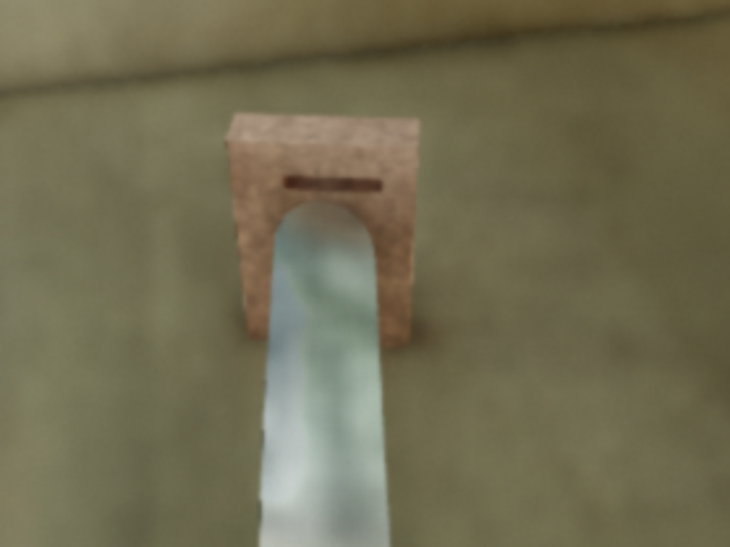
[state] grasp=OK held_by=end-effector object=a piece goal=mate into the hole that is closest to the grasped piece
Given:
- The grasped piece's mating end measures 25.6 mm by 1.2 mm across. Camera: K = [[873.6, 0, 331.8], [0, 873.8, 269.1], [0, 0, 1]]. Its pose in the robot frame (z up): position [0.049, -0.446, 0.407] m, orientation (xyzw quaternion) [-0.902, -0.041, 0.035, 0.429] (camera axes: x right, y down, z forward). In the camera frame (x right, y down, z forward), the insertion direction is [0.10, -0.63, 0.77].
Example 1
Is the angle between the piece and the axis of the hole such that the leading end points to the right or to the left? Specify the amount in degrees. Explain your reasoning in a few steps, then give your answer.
Leading end at [324, 203]
50 mm back along its center line: [324, 336]
If it were straight, that would be at [302, 318]
The difference has a component of 25.6 px to the right
At about 3.99 px/mm, that's 25.6 / 3.99 = 6.4 mm
Its rear end leans asin(6.4 / 50) = 7° that way, so its leading end points to the left
=> left, 7°

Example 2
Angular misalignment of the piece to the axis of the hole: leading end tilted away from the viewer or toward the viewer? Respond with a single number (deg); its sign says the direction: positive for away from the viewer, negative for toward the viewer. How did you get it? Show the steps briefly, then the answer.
If it were straight, the piece would be seen about 35° from end-on
It's seen about 42° from end-on
Its rear end leans 42 - 35 = 7° away from the viewer, so its leading end points toward the viewer
=> -7

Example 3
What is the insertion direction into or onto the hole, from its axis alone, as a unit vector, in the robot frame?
[0.00, 1.00, 0.00]

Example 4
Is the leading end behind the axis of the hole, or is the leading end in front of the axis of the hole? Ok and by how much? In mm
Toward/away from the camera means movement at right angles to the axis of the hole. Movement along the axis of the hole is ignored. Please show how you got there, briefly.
Leading end at [324, 203], hole at [333, 184]
Gap along the axis ≈ 3.2 mm
Pushed straight in, it lands at [326, 197]
Its miss has a component of 13.9 px away from the viewer
Scale that way ≈ 2.82 px/mm
Offset = 13.9 / 2.82 = 4.9 mm
=> behind, 4.9 mm

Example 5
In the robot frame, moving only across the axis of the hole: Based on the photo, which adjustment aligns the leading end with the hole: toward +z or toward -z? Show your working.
Move to the right ≈ 1.3 mm, along [0.98, 0.00, -0.19]
Move away from the viewer ≈ -4.9 mm, along [-0.19, 0.00, -0.98]
z: 1.3 × -0.19 + -4.9 × -0.98 = 4.6 mm
=> +z

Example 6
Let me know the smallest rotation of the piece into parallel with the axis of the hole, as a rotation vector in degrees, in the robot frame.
[-8, 0, -6]

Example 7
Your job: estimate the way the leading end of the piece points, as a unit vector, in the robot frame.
[-0.11, 0.99, 0.13]

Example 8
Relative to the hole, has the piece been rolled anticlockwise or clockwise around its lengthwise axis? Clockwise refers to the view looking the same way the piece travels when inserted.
clockwise

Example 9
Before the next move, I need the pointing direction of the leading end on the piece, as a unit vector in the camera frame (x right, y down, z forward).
[-0.01, -0.73, 0.69]

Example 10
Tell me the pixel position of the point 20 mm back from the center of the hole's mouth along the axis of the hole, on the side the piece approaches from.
[325, 225]

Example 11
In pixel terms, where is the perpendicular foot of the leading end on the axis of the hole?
[331, 190]
